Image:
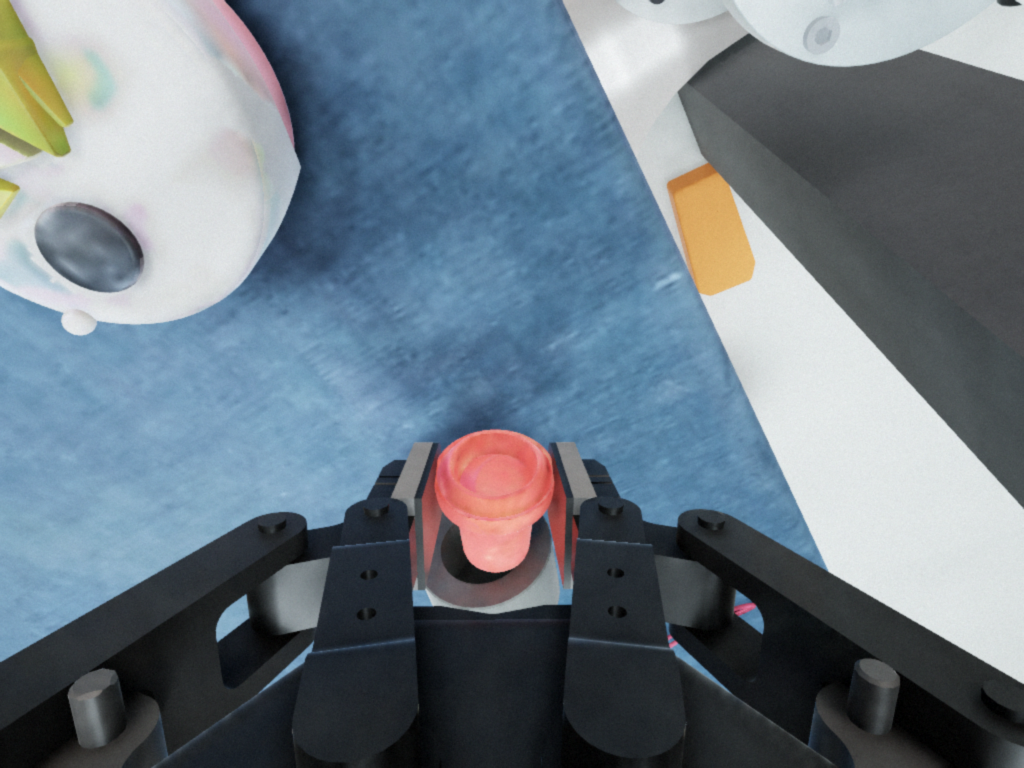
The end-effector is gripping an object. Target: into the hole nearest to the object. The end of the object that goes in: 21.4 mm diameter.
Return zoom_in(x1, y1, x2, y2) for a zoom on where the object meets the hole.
zoom_in(380, 420, 640, 680)
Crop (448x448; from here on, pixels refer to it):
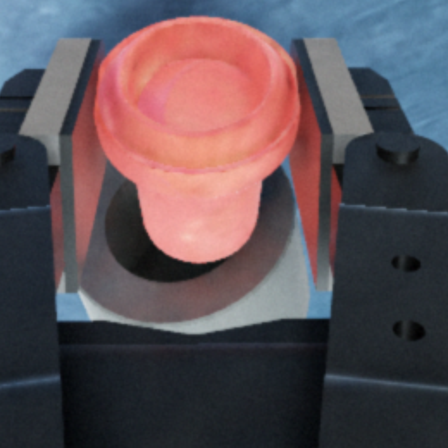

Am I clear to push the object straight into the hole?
No. Swing the object's rear end 8° left, pivoting on its leading end. Move the object 3.5 mm left and 4.5 mm to the far side. Then push it straight in.

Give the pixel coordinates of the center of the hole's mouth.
[177, 214]

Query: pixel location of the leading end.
[200, 218]

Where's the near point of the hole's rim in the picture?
[195, 277]

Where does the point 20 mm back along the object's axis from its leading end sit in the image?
[198, 141]

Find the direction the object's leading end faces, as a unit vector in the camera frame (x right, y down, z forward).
[0.00, 0.78, 0.63]

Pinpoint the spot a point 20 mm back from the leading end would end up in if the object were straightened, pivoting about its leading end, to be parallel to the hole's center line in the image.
[179, 143]

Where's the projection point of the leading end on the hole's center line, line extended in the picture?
[174, 203]
